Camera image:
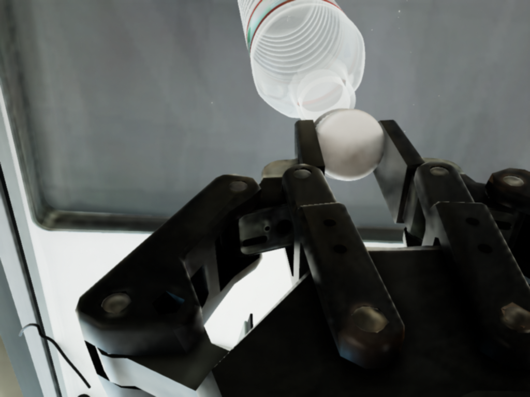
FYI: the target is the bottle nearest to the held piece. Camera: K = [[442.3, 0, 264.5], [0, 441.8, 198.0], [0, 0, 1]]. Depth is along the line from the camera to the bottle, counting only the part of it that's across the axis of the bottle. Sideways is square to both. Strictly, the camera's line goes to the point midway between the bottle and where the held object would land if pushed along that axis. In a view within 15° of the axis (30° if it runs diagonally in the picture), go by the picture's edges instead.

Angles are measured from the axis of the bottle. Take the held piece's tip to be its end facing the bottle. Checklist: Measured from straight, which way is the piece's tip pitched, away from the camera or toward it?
The tip is pitched 30° away from the camera.
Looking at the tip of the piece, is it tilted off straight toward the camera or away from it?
Away
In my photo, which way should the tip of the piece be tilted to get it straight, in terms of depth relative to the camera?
Toward the camera
